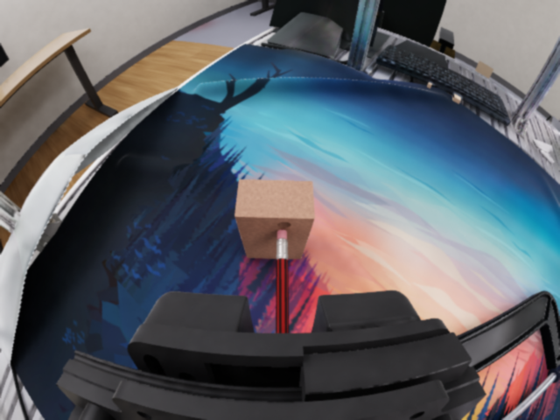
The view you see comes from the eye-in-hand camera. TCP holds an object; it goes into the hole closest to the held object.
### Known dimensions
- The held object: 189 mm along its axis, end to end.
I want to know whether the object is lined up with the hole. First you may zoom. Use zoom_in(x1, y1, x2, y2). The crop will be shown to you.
zoom_in(240, 190, 340, 290)
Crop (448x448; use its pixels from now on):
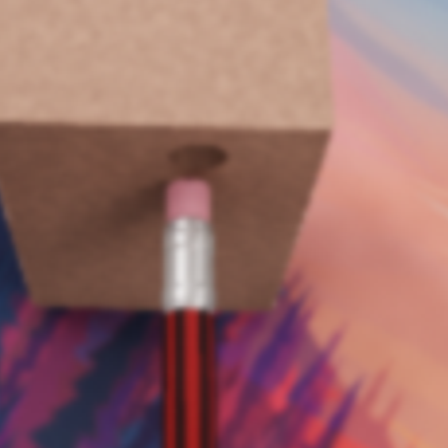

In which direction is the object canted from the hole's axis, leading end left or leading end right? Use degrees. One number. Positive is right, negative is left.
-1

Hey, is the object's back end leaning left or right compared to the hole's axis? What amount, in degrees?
1 deg right

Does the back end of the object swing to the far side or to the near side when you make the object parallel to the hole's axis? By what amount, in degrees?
0 deg

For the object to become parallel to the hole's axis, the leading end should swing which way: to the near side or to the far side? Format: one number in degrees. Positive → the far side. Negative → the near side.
0

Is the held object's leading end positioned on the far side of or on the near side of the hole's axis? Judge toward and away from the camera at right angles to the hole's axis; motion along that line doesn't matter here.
far side

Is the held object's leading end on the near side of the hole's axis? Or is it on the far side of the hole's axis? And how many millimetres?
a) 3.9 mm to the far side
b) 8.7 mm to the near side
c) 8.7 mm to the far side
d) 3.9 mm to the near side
c

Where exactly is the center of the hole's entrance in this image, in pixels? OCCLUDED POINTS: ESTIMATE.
(198, 157)

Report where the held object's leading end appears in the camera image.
(188, 185)

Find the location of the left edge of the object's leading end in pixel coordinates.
(166, 185)

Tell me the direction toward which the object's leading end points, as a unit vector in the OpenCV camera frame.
[0.00, -0.88, 0.48]

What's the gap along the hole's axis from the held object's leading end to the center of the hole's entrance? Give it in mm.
1.0 mm

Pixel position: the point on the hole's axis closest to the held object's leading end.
(198, 163)

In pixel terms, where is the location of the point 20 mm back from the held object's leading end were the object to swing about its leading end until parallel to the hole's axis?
(187, 302)

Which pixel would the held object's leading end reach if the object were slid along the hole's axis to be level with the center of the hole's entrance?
(188, 179)
